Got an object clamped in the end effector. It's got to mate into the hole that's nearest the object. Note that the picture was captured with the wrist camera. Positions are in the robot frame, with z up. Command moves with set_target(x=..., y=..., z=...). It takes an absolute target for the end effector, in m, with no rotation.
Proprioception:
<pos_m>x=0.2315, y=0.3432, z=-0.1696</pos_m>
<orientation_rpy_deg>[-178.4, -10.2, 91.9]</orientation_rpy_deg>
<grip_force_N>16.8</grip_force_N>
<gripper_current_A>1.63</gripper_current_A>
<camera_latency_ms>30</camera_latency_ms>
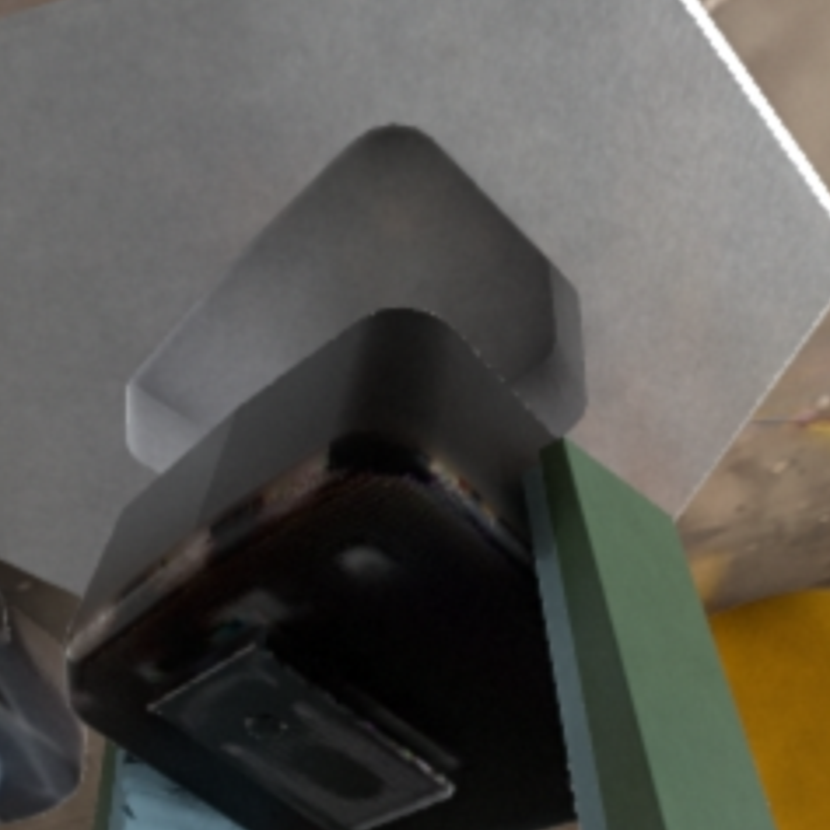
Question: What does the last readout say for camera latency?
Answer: 30 ms

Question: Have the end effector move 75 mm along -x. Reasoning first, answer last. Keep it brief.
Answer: Now at x=0.2315, y=0.3432, z=-0.1696
Move by x=-0.0750, y=0.0000, z=0.0000
x: 0.2315 - 0.0750 = 0.1565
y: 0.3432 + 0.0000 = 0.3432
z: -0.1696 + 0.0000 = -0.1696
=> set_target(x=0.1565, y=0.3432, z=-0.1696)

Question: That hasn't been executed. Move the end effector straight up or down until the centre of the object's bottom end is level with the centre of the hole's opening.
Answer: set_target(x=0.2315, y=0.3432, z=-0.2045)
